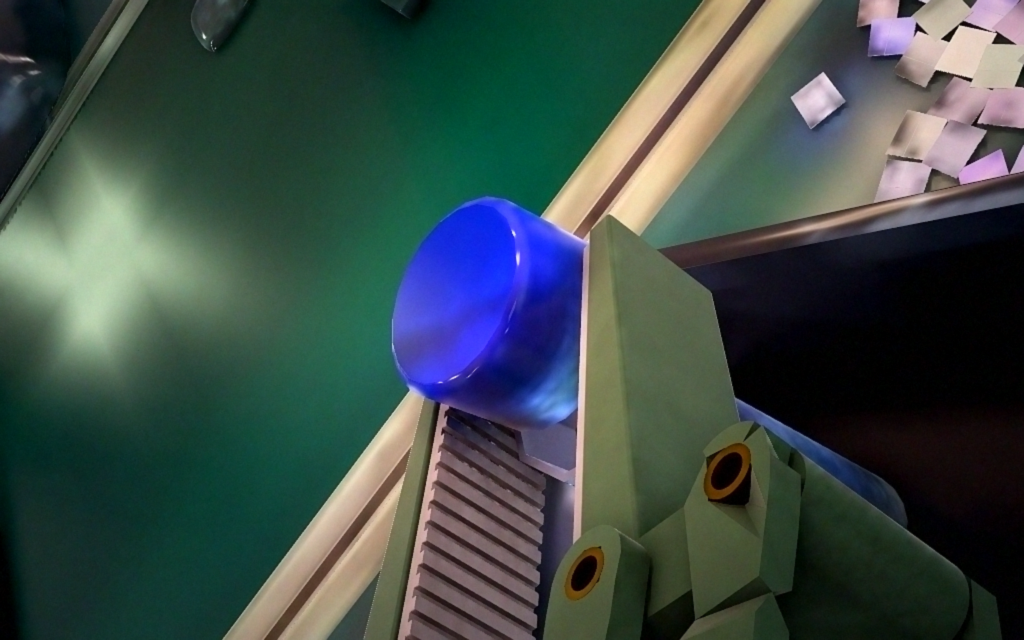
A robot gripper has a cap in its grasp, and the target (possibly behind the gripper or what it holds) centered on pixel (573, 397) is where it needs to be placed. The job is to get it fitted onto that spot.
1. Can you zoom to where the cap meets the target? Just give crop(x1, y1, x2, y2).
crop(300, 90, 800, 590)
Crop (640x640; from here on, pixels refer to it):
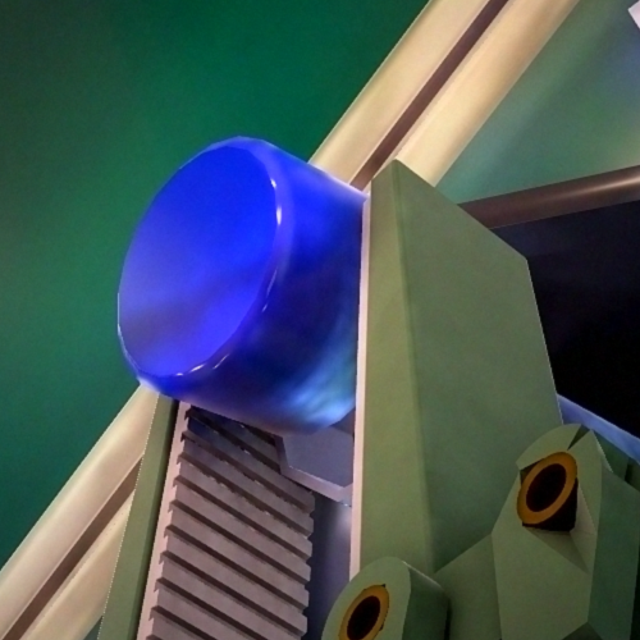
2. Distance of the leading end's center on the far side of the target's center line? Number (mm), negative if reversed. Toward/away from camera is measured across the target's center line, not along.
+8.2
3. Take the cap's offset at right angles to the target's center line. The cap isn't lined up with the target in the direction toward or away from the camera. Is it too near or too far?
Too far
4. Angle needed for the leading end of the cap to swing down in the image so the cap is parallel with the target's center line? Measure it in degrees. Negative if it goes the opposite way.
+3
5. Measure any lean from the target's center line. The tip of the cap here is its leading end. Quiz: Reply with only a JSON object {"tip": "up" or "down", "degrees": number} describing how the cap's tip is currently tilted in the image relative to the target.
{"tip": "up", "degrees": 3}
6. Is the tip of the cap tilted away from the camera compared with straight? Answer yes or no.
no
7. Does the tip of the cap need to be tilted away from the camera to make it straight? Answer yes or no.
yes
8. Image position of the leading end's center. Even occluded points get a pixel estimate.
x=315, y=313
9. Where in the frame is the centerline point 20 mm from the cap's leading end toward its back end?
x=202, y=263
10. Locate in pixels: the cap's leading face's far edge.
x=246, y=280
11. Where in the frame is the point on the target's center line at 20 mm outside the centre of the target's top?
x=249, y=347
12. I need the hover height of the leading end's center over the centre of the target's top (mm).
4.1 mm
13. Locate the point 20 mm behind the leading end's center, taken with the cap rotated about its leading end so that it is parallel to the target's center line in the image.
x=214, y=261
